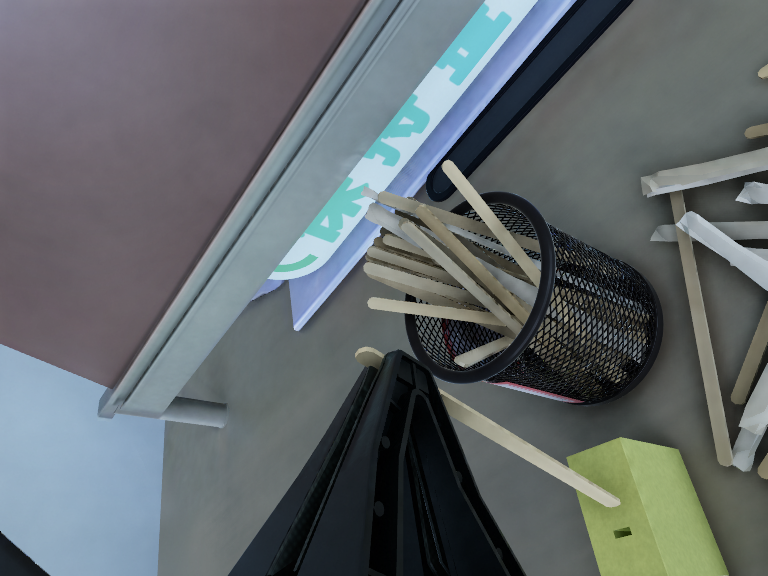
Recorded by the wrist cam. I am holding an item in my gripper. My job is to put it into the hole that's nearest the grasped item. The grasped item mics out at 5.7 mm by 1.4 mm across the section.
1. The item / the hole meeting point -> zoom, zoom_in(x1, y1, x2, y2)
zoom_in(550, 450, 650, 550)
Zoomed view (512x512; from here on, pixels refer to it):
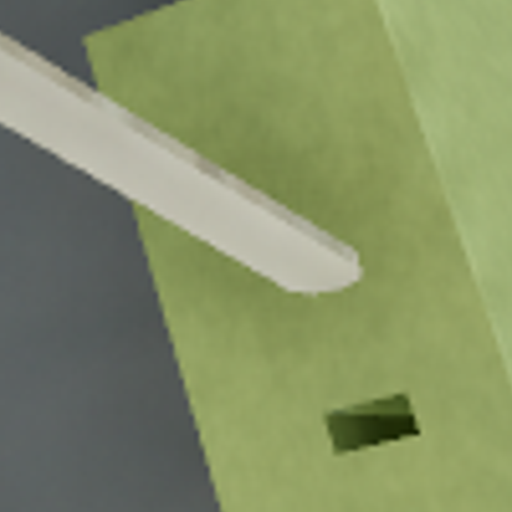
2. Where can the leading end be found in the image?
[337, 279]
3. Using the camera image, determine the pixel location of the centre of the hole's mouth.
[370, 423]
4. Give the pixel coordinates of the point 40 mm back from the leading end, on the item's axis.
[64, 116]
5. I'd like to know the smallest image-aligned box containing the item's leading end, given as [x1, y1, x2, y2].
[305, 260, 370, 298]
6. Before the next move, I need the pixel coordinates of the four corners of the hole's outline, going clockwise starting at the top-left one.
[322, 413], [406, 392], [420, 434], [335, 454]
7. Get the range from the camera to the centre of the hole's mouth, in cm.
25.5 cm
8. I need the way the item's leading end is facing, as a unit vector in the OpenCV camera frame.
[0.69, 0.49, 0.53]
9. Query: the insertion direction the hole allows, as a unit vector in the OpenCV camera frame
[0.78, 0.26, 0.56]
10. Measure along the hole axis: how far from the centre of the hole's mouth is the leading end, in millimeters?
5 mm
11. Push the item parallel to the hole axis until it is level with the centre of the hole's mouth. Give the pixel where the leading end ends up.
[374, 282]
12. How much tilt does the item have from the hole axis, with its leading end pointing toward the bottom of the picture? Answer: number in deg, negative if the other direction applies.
13
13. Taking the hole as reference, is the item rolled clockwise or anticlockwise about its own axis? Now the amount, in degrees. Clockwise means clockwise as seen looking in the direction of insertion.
Anticlockwise, 4°
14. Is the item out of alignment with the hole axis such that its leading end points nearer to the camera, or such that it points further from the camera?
Further
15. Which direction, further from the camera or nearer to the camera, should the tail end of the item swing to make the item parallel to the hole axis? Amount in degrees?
Further, 5°
